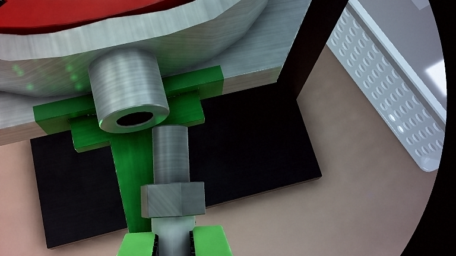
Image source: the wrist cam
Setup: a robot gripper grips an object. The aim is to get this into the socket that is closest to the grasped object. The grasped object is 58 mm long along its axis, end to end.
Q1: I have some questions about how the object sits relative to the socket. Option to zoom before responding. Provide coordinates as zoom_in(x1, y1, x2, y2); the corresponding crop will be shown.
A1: zoom_in(40, 30, 260, 250)
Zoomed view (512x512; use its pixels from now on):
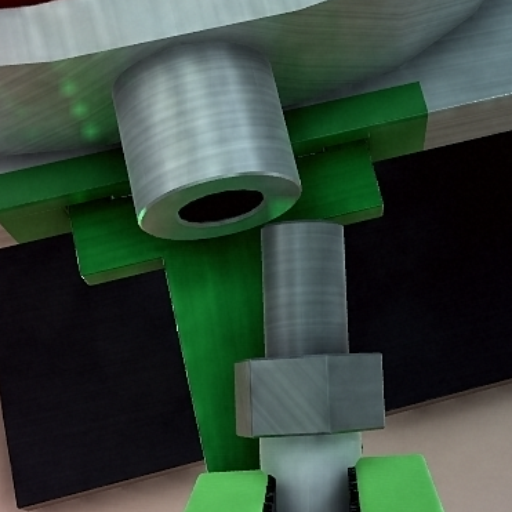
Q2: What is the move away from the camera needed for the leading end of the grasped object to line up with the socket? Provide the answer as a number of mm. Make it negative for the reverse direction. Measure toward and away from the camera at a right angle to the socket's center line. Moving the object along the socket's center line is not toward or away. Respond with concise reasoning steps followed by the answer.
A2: Leading end at (302, 225), socket at (221, 208)
Gap along the axis ≈ 4.3 mm
Pushed straight in, it lands at (294, 192)
Its miss has a component of 1.6 px away from the camera
Scale that way ≈ 2.71 px/mm
Offset = 1.6 / 2.71 = 0.6 mm
Answer: -0.6
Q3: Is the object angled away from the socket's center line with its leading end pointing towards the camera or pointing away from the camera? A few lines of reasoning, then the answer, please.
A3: If it were straight, the object would be seen about 72° from end-on
It's seen about 82° from end-on
Its back end leans 82 - 72 = 10° away from the camera, so its leading end points towards the camera
Answer: Towards
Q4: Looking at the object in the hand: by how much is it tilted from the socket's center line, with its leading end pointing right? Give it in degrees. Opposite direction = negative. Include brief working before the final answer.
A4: Leading end at (302, 225)
30 mm back along its center line: (311, 475)
If it were straight, that would be at (362, 466)
The difference has a component of 50.9 px left
At about 8.64 px/mm, that's 50.9 / 8.64 = 5.9 mm
Its back end leans asin(5.9 / 30) = 11° that way, so its leading end points right
Answer: +11
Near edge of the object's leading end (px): (300, 219)
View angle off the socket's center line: 71°
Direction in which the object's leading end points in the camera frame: [-0.05, -0.99, 0.13]
